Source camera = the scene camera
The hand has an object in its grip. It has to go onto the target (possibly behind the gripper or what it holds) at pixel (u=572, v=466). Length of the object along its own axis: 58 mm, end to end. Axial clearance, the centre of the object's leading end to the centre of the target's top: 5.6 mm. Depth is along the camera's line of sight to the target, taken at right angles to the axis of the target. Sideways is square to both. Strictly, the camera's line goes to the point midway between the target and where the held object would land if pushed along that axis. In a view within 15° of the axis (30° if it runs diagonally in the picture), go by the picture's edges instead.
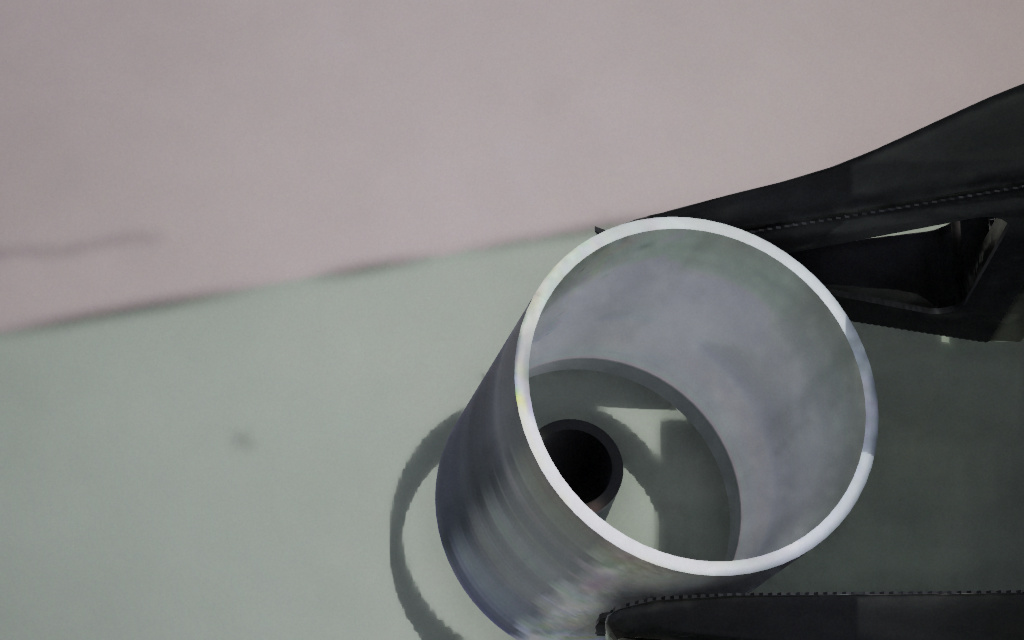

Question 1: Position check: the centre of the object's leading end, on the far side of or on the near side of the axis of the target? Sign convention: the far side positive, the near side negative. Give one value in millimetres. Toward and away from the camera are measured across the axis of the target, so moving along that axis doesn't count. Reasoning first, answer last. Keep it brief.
Bottom at (590, 506), target at (572, 466)
Gap along the axis ≈ 5.6 mm
Pushed straight on, it lands at (586, 516)
Its miss has a component of 41.7 px to the near side
Scale that way ≈ 5.42 px/mm
Offset = 41.7 / 5.42 = 7.7 mm
So: -7.7
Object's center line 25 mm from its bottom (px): (632, 461)
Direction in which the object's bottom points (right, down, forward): [-0.23, 0.38, 0.90]
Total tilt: 8 degrees
